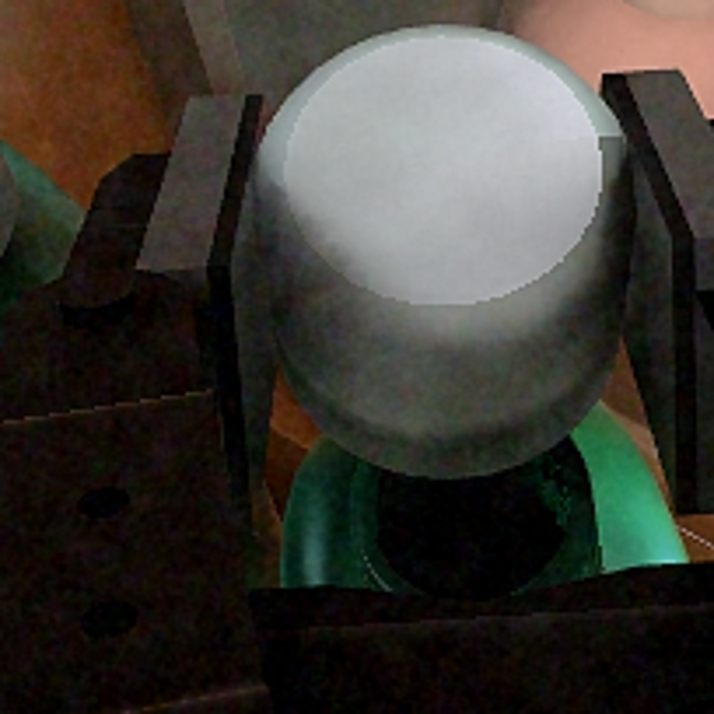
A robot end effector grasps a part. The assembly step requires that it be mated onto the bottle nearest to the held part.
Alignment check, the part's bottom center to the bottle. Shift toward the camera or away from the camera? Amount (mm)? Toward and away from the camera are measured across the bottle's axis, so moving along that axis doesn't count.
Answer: toward, 12.1 mm

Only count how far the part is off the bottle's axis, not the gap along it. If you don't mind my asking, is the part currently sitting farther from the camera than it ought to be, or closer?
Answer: farther

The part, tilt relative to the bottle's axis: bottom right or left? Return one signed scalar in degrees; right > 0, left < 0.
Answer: -5

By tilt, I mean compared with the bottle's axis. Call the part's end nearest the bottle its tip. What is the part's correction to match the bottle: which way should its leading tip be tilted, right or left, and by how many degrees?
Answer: Right, 5 degrees

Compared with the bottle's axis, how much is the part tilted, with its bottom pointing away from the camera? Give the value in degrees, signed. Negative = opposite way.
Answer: +2

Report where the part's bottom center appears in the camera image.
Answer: [446, 311]

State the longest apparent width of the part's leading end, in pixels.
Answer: 349 px

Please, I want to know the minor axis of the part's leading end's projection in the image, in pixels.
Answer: 313 px
